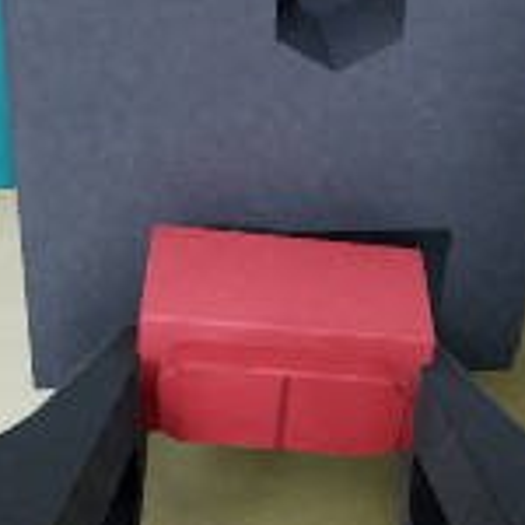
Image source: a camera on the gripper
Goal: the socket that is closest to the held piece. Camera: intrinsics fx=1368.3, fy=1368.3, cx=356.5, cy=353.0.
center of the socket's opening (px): [318, 285]
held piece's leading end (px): [283, 292]
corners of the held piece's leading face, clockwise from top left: [154, 223], [422, 249], [402, 356], [148, 334]
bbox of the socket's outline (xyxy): [188, 228, 452, 341]
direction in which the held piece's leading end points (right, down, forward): [-0.04, -0.57, 0.82]
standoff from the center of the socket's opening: 5.8 mm
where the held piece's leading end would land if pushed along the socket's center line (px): [277, 264]

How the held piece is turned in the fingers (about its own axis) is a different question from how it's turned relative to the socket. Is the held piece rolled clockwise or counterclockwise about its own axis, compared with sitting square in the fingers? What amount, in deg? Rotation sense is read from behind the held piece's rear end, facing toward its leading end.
clockwise, 3 degrees

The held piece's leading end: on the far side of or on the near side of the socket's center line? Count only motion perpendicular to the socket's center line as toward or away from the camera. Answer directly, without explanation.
near side

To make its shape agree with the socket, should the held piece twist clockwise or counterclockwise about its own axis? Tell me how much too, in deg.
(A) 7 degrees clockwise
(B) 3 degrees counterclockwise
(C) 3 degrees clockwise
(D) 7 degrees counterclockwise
B

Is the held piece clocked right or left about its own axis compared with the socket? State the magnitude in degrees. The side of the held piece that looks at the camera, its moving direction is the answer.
right, 3 degrees

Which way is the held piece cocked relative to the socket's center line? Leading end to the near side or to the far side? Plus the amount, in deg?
far side, 6 degrees

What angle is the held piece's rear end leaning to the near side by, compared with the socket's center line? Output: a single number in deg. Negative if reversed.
6

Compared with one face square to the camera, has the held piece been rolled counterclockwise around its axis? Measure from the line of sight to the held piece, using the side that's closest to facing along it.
no

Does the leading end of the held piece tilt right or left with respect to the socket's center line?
right

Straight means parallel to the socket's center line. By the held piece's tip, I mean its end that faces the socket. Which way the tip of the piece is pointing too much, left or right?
It points too much to the right.
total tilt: 9 degrees
